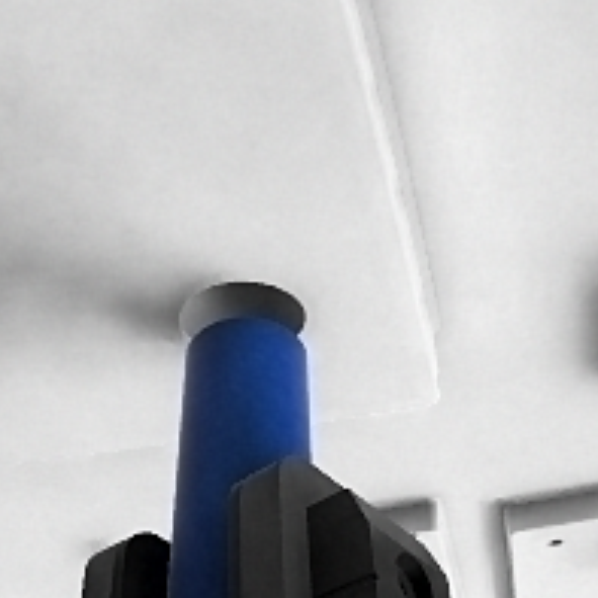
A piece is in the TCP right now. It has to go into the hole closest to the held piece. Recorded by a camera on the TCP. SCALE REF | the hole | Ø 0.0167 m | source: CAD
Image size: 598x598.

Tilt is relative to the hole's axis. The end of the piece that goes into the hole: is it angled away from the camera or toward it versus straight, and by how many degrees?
Away from the camera, 11°

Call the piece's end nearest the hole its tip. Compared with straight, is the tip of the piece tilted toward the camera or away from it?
The tip is tilted 11° away from the camera.
